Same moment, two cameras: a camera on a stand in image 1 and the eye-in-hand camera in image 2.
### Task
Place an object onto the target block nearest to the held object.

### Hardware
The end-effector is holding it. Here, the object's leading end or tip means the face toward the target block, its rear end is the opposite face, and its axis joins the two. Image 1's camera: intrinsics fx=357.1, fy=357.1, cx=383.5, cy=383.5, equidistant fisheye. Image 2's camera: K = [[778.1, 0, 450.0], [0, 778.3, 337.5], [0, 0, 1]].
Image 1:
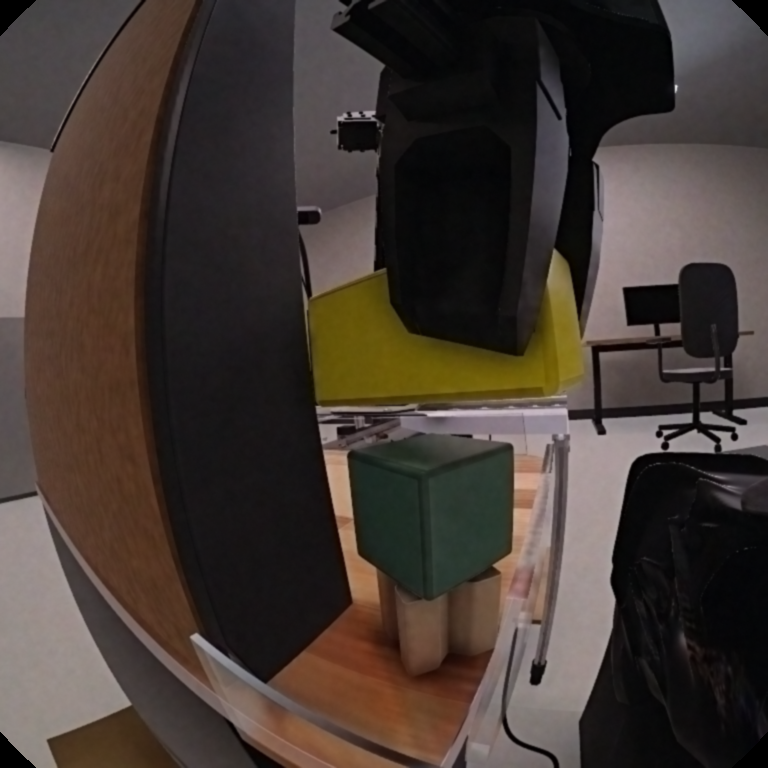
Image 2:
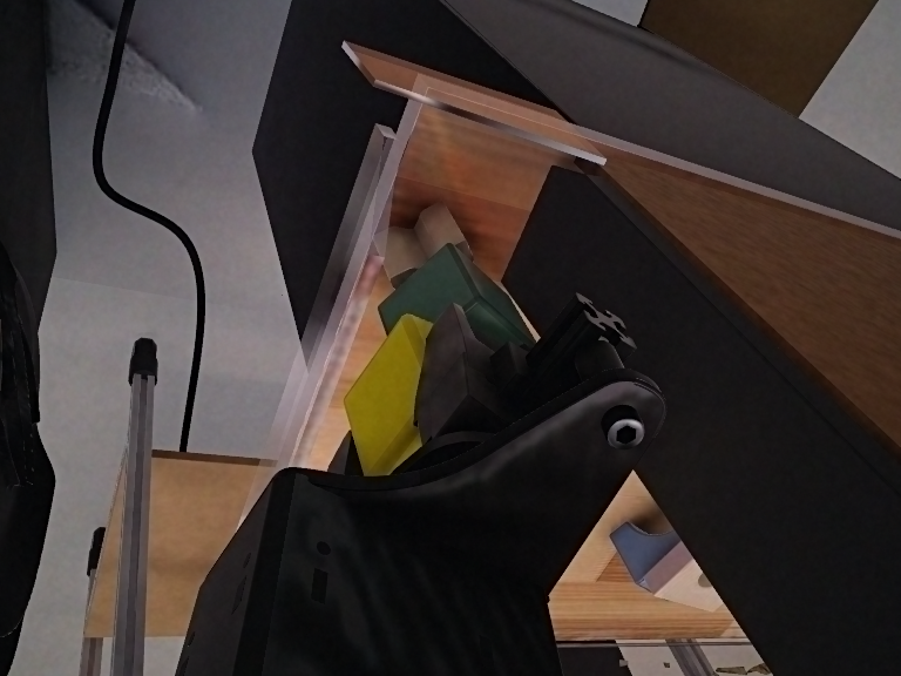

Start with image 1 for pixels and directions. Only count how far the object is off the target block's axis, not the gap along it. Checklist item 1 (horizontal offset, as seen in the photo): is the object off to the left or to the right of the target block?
Right
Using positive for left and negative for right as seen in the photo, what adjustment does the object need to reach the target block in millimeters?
+4.3 mm
